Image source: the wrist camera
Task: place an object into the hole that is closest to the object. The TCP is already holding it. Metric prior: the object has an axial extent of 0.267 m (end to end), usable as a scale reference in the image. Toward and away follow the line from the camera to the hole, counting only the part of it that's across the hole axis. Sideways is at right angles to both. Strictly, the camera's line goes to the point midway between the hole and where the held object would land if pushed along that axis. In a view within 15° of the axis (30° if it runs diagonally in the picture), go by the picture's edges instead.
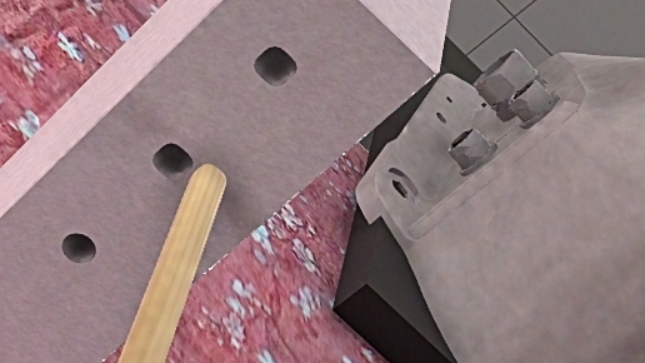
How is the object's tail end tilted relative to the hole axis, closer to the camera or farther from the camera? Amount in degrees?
Closer, 1°
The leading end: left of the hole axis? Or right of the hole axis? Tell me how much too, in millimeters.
Right, 8.4 mm
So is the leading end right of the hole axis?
Yes
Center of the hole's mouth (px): (172,161)
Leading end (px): (210,175)
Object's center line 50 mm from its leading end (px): (162,303)
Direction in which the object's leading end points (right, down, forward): [0.16, -0.52, 0.84]
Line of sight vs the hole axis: 31°
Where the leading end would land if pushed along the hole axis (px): (214,165)
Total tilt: 1°
